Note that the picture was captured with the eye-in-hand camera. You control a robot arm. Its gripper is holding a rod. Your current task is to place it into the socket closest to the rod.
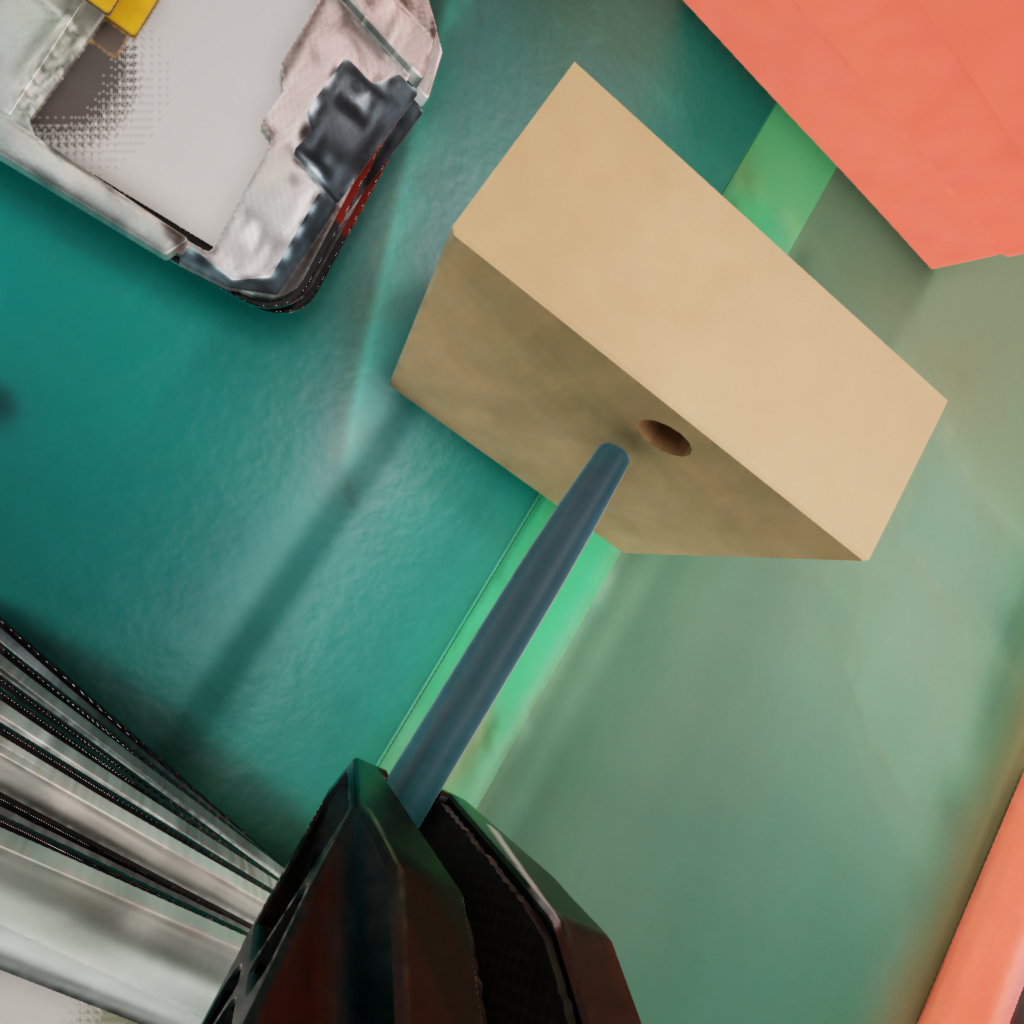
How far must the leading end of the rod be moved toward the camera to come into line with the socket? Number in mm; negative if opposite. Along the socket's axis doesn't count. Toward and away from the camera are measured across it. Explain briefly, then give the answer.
Leading end at (617, 449), socket at (664, 438)
Gap along the axis ≈ 3.2 mm
Pushed straight in, it lands at (628, 431)
Its miss has a component of 11.9 px away from the camera
Scale that way ≈ 2.82 px/mm
Offset = 11.9 / 2.82 = 4.2 mm
So: 4.2

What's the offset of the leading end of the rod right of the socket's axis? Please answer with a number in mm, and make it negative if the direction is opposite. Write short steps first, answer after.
Leading end at (617, 449), socket at (664, 438)
Gap along the axis ≈ 3.2 mm
Pushed straight in, it lands at (628, 431)
Its miss has a component of 34.2 px left
Scale that way ≈ 7.02 px/mm
Offset = 34.2 / 7.02 = 4.9 mm
So: -4.9

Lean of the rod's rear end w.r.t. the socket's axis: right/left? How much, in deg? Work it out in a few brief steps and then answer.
Leading end at (617, 449)
50 mm back along its center line: (429, 759)
If it were straight, that would be at (427, 757)
The difference has a component of 2.6 px right
At about 7.7 px/mm, that's 2.6 / 7.7 = 0.3 mm
Its rear end leans asin(0.3 / 50) = 0° that way
So: 0 degrees
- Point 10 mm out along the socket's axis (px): (628, 497)
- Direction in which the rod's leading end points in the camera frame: [0.52, -0.83, 0.20]
